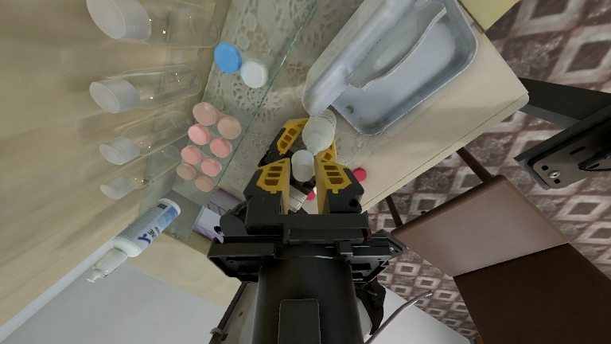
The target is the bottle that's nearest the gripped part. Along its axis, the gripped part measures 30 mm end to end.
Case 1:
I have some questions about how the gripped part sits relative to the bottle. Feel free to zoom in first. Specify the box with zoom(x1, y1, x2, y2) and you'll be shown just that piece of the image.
zoom(250, 120, 350, 220)
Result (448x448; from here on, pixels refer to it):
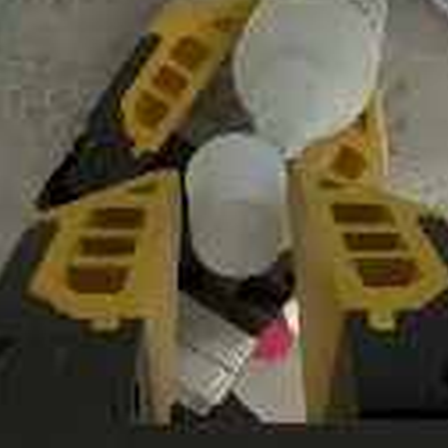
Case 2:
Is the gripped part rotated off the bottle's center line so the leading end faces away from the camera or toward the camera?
Away
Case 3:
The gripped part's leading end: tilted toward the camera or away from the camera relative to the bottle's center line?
Away
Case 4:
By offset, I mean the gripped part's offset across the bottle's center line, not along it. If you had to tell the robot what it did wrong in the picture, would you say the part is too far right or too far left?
I'd say it's too far left.
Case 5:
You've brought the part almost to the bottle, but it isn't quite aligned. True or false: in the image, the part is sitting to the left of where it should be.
True
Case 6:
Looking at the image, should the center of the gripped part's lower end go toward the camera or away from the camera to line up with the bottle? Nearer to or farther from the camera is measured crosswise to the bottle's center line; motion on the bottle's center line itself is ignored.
Toward
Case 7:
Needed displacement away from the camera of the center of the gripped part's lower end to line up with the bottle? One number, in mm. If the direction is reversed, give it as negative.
-4.0
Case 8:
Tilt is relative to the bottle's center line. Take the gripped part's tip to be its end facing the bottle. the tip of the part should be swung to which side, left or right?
right
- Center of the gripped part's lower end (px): [235, 180]
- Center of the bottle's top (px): [276, 150]
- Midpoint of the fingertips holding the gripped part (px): [237, 191]
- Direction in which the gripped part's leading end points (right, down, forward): [-0.03, -0.48, 0.88]
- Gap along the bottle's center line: 13.7 mm
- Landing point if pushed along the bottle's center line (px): [245, 153]
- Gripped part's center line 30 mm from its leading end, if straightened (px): [209, 250]
